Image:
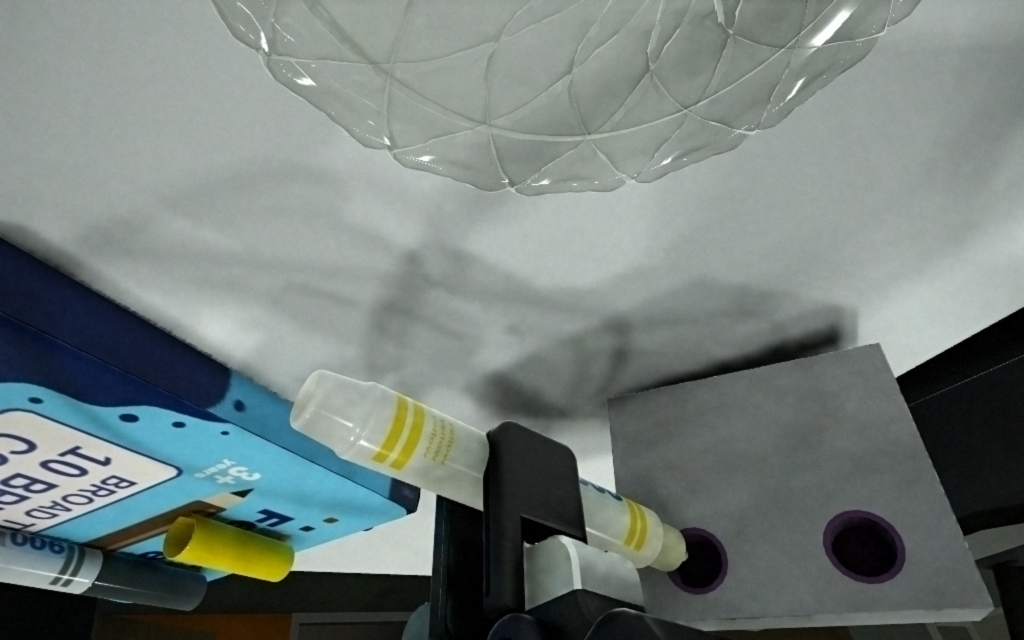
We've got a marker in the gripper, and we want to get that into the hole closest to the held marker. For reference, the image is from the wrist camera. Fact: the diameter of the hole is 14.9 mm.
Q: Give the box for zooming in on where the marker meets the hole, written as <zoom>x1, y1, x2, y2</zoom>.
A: <zoom>560, 440, 760, 640</zoom>
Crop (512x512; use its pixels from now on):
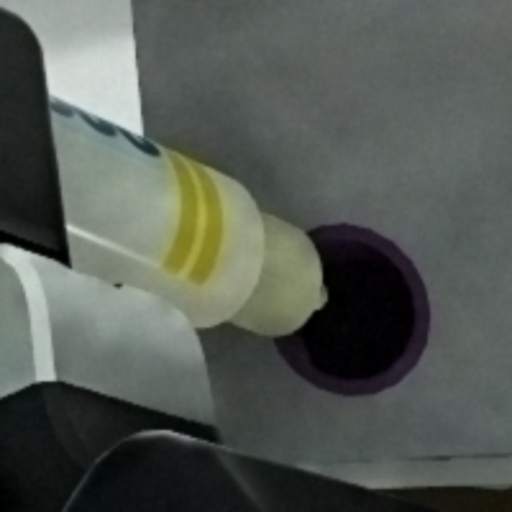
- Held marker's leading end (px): x=320, y=297
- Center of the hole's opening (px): x=345, y=307
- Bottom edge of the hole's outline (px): x=358, y=380
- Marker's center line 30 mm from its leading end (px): x=132, y=218
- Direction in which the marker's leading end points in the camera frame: [0.75, 0.46, 0.47]
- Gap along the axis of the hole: 12.4 mm
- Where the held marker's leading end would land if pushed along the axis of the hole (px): x=346, y=320
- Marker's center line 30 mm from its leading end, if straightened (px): x=244, y=228

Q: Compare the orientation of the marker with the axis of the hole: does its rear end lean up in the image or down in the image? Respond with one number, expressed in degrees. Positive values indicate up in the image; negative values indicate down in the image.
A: 5.4

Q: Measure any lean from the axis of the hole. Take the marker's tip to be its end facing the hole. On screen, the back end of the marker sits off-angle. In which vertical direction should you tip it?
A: Down

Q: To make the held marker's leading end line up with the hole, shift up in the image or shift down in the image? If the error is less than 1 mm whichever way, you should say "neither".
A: Up

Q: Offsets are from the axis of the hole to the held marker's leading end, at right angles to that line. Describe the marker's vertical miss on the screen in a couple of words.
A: Too far down

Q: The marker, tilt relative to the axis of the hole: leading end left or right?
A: Right

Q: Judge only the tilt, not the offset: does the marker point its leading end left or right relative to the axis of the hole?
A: Right
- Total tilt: 22.6 degrees
